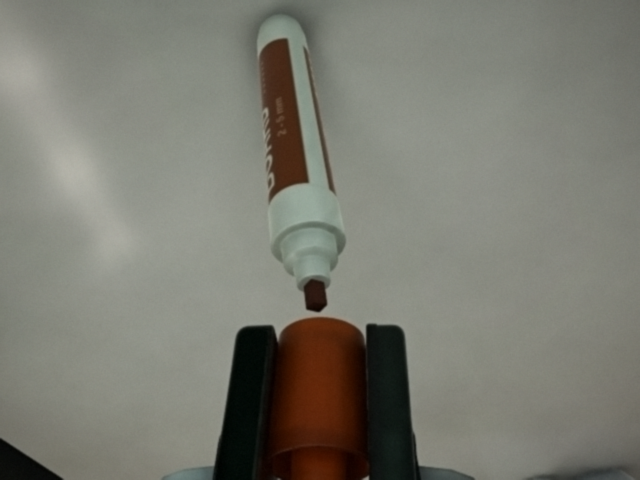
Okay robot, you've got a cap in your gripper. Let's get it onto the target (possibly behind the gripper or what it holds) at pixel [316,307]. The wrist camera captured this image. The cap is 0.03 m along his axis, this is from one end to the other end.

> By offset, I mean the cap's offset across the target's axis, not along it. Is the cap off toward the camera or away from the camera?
away from the camera
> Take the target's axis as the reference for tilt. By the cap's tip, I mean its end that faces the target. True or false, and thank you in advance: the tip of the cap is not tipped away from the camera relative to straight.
False
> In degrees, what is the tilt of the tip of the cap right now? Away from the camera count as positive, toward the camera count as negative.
+4°
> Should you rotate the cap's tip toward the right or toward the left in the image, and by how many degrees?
Toward the left, 8°
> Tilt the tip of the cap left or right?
Left
